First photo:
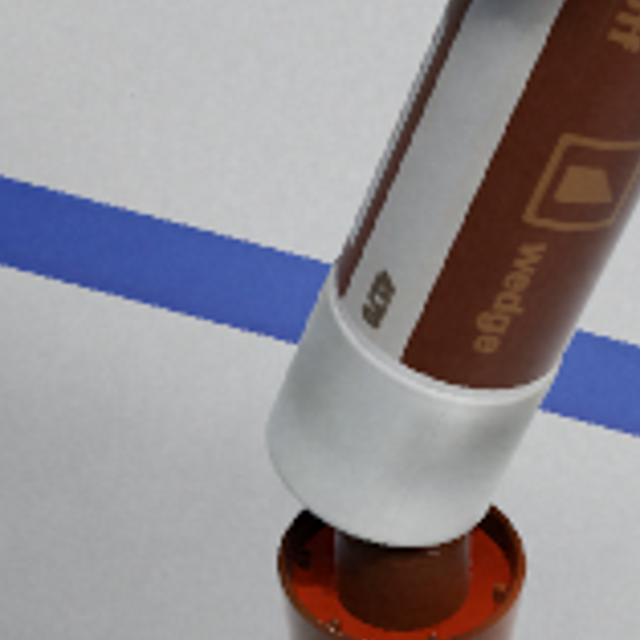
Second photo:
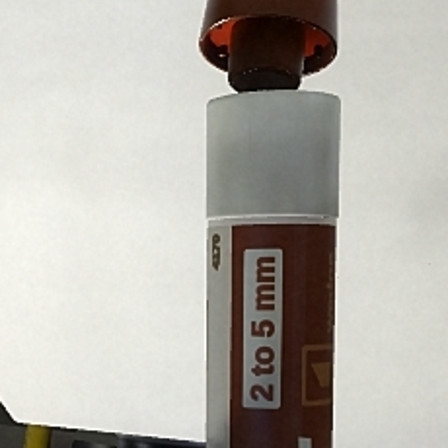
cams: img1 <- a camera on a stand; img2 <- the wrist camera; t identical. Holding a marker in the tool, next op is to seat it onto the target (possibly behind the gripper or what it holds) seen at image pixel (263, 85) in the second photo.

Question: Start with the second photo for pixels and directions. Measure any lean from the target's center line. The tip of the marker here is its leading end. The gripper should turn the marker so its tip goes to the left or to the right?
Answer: So the tip goes to the right.

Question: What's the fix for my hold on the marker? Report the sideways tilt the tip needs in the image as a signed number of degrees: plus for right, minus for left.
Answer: 5°

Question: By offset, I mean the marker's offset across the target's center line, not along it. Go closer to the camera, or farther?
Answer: Farther.

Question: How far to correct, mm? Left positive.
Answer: 1.5 mm

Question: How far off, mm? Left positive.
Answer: -1.5 mm

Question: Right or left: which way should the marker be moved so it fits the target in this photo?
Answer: left

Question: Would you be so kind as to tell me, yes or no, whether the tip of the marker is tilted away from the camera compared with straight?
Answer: No

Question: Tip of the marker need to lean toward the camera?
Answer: No
